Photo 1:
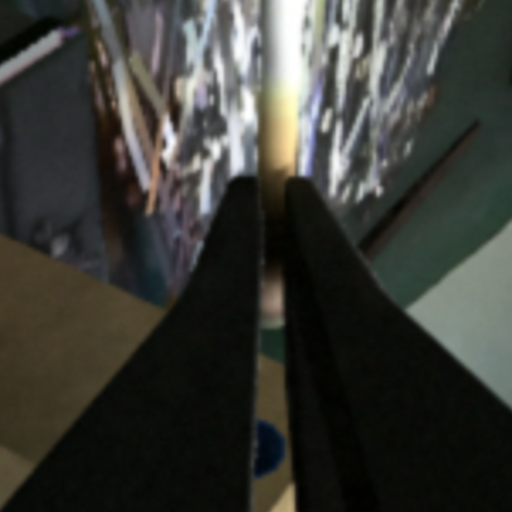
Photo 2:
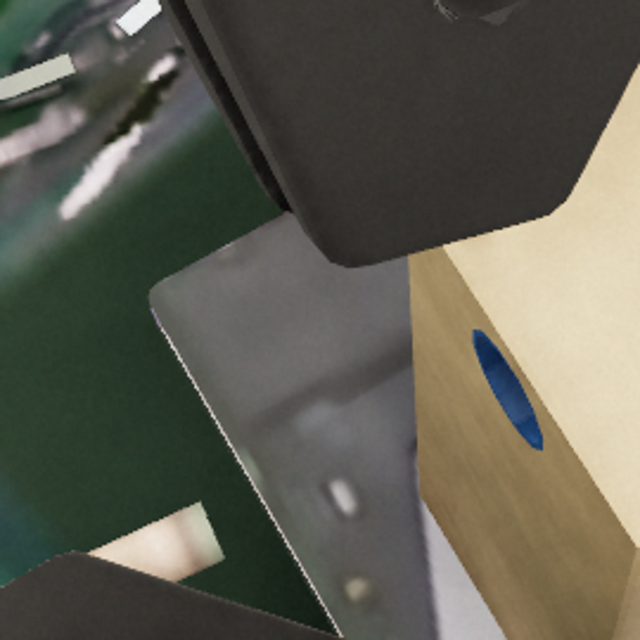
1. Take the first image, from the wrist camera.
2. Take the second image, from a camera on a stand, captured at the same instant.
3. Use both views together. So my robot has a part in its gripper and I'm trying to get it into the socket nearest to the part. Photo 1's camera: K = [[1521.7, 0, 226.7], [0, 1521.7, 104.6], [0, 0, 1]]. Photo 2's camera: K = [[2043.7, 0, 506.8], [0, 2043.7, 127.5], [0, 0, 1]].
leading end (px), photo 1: (269, 316)
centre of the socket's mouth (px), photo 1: (246, 447)
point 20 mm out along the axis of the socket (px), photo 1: (248, 346)
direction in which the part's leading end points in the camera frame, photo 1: [-0.02, 0.86, 0.52]
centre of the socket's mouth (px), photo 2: (507, 389)
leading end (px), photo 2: (212, 530)
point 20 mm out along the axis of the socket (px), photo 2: (289, 512)
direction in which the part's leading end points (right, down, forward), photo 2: [0.90, -0.39, 0.18]
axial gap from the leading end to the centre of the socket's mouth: 25.9 mm
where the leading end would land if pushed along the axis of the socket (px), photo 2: (501, 369)
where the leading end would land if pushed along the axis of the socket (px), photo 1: (264, 449)
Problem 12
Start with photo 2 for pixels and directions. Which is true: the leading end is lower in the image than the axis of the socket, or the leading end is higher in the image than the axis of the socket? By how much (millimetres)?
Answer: 1.7 mm higher
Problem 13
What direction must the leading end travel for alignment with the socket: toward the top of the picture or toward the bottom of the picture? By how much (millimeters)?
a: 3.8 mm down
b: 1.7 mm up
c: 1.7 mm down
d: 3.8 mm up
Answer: c
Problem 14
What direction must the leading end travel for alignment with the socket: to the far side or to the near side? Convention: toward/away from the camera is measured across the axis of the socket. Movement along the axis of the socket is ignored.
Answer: far side
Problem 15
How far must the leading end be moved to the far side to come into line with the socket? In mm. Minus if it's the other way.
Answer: 1.9
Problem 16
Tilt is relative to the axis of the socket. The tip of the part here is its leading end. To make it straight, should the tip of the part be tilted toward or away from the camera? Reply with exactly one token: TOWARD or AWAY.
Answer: AWAY
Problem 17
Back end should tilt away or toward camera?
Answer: toward
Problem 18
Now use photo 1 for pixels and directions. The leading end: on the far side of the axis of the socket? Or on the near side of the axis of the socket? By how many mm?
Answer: 0.3 mm to the near side
